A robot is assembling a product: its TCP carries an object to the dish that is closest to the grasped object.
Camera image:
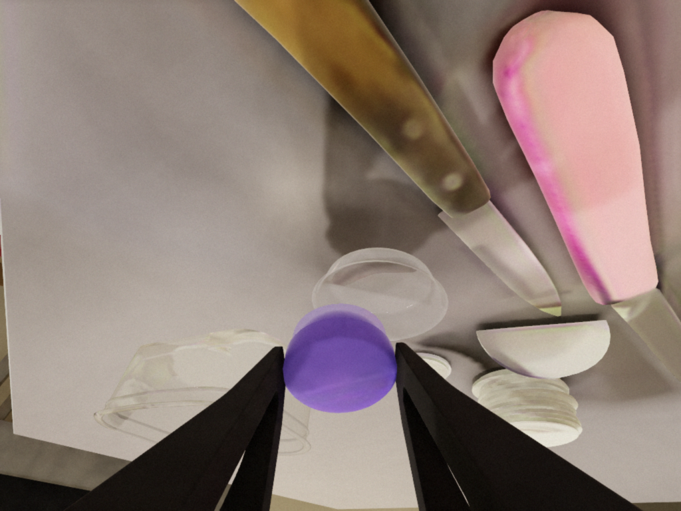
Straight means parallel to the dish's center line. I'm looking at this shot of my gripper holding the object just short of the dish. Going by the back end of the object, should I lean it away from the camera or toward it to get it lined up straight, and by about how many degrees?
Away from the camera, 17°

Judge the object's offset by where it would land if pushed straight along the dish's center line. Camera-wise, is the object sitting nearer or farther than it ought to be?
nearer

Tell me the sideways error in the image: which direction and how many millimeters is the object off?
Left, 15 mm

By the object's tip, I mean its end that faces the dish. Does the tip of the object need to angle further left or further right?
Further right
